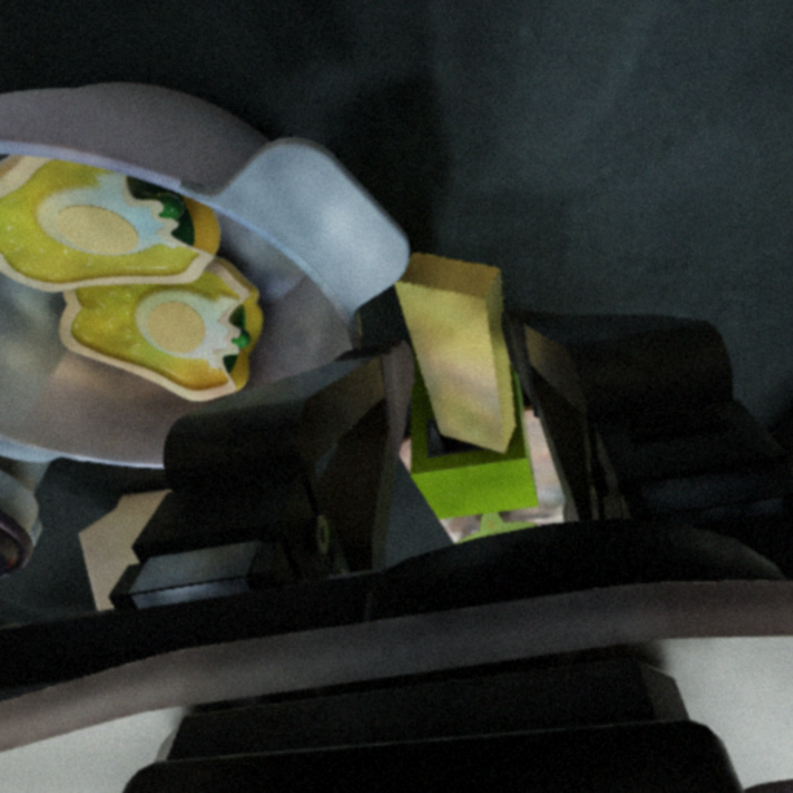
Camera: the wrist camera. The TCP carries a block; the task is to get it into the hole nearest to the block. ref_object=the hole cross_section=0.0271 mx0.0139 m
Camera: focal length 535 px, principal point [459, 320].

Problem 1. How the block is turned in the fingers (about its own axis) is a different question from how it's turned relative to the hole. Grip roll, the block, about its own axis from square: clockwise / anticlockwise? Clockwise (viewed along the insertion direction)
Clockwise
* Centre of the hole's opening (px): [467, 432]
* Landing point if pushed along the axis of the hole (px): [479, 435]
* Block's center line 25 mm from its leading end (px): [469, 391]
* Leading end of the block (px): [477, 430]
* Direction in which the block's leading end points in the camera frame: [0.13, 0.66, 0.74]
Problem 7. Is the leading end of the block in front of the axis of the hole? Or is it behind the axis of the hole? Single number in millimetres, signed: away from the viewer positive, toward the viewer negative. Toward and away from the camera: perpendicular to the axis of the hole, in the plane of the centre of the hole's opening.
-3.0
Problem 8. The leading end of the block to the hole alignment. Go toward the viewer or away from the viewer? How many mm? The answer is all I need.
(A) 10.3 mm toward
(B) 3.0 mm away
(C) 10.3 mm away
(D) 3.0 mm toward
B
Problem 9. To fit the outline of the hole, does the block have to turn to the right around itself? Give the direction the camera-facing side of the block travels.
Yes
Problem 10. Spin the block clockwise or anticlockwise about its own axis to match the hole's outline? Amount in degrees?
25° anticlockwise
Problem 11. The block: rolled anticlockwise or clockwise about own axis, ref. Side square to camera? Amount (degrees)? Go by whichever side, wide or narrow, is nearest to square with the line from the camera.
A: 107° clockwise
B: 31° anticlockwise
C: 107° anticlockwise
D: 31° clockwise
D
